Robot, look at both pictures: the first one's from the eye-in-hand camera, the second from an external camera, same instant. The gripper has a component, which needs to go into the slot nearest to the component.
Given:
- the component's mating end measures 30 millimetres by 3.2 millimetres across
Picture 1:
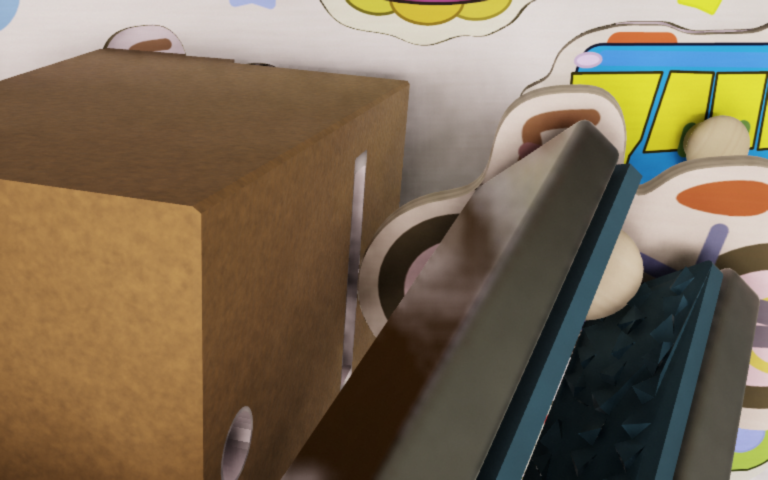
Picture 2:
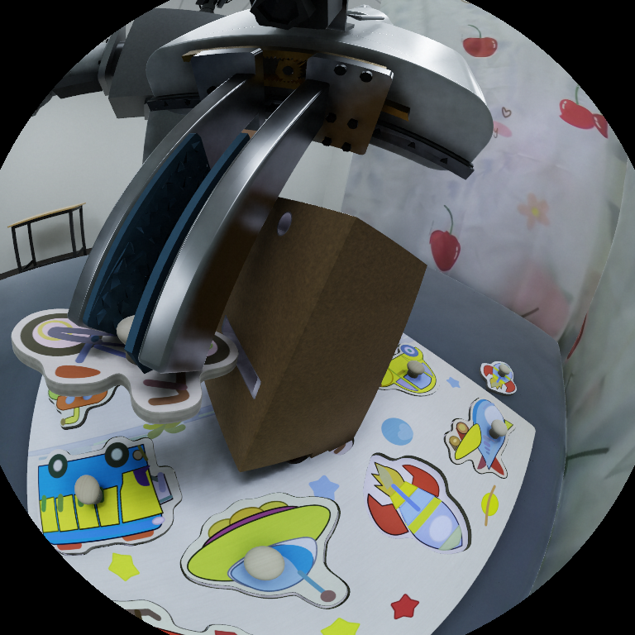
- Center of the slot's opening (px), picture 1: (353, 278)
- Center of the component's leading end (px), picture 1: (359, 276)
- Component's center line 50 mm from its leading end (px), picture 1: (718, 337)
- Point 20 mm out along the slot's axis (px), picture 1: (487, 298)
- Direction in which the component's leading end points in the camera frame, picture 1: [-0.98, -0.16, 0.16]
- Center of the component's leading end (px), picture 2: (235, 349)
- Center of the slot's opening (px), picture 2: (236, 351)
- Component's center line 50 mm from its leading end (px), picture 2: (78, 334)
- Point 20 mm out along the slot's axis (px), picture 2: (177, 348)
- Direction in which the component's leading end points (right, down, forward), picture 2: [0.75, 0.11, 0.65]
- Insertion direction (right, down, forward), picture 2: [0.74, 0.11, 0.66]
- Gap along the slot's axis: 1.3 mm
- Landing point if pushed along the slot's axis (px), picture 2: (238, 349)
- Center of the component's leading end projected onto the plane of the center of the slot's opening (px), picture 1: (351, 275)
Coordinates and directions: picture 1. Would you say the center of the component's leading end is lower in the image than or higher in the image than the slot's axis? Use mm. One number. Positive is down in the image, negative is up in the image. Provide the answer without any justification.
-0.3
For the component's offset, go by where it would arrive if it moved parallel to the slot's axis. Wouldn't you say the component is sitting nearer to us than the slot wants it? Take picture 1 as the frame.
Yes
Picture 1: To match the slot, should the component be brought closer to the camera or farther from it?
Farther
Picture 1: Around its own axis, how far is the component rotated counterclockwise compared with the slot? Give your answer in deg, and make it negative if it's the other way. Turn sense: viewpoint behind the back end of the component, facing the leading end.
9
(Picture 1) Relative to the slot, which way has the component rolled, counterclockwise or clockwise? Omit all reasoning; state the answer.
Counterclockwise
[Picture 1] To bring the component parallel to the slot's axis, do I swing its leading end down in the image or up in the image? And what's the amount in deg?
Down, 1°
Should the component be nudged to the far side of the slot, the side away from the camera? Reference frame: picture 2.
Yes
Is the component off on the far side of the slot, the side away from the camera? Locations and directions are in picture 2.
No
